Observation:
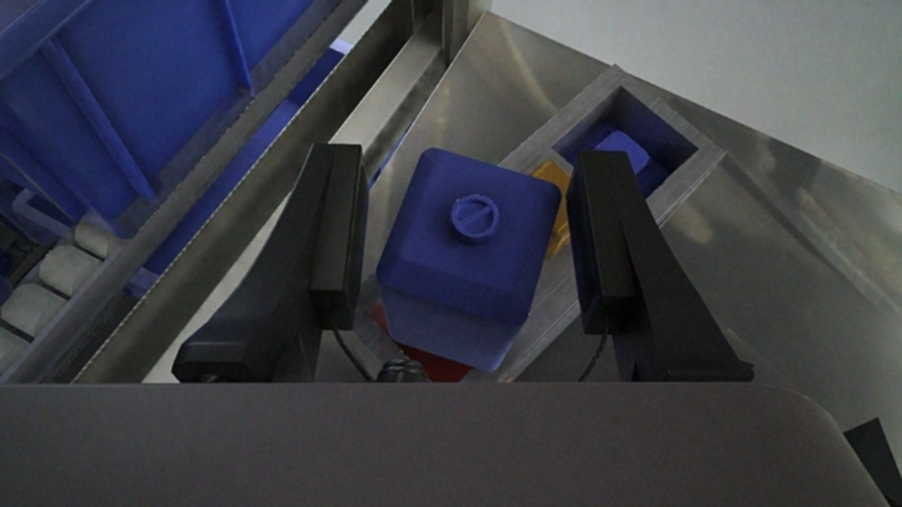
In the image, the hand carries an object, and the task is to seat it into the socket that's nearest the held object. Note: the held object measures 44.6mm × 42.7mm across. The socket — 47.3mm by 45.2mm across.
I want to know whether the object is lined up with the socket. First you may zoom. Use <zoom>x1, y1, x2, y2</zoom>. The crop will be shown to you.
<zoom>290, 170, 600, 480</zoom>
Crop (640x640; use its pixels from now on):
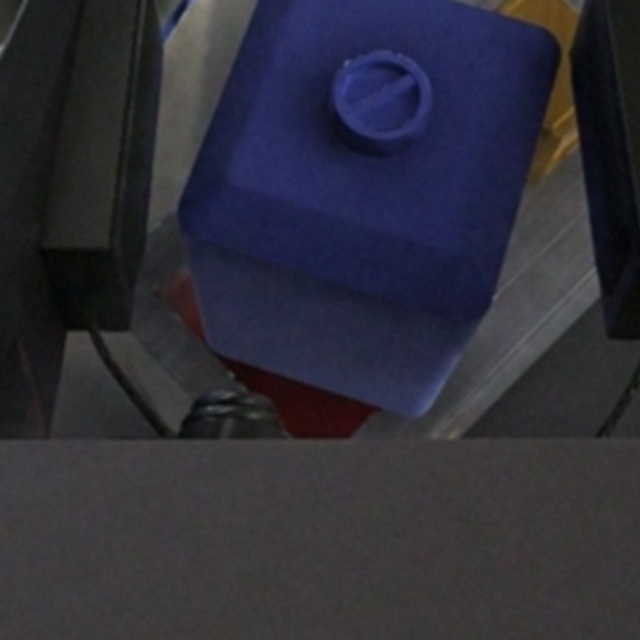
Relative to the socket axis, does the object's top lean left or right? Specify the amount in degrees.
1° right
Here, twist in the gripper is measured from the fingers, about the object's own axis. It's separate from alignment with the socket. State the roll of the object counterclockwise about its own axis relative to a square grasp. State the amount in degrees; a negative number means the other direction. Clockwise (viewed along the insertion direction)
-17
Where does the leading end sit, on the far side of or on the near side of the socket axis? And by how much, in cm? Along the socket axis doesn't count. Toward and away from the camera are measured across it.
0.2 cm to the far side
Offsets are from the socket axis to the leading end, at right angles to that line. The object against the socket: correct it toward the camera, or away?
toward the camera
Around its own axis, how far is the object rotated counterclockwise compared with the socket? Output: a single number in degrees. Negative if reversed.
28
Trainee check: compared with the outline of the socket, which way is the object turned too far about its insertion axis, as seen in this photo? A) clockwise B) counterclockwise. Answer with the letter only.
B
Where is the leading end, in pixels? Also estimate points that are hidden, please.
(349, 271)
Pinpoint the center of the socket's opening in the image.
(326, 293)
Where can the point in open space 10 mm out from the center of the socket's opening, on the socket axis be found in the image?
(328, 279)
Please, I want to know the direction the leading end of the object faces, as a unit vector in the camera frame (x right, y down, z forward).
[-0.04, 0.36, 0.93]
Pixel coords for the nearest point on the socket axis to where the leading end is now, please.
(328, 279)
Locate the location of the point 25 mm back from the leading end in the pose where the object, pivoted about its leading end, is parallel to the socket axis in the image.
(355, 228)
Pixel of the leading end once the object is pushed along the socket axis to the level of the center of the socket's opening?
(347, 285)
